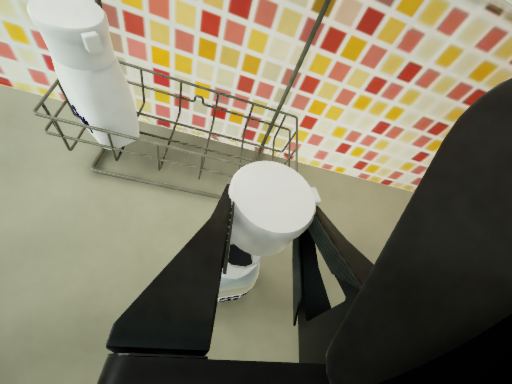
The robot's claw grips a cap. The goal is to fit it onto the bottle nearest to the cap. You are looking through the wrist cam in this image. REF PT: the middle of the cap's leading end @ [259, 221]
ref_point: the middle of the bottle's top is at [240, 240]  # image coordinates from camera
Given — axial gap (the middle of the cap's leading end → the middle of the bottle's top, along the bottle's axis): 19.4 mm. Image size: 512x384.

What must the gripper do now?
Swing the cap's top 3 degrees to the right, pivoting on its bottom. Shift the cap 6.2 mm to the left and 4.7 mm toward the bottom of the picture. Then guide it straight on.

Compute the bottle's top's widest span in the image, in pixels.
56

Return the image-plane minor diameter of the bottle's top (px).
52

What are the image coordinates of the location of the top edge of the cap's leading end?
[258, 192]

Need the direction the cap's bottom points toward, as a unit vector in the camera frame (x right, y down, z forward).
[-0.25, 0.56, 0.79]

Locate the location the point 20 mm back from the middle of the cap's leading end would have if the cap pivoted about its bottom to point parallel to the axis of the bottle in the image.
[270, 205]

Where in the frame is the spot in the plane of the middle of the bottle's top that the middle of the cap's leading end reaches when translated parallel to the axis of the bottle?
[250, 234]
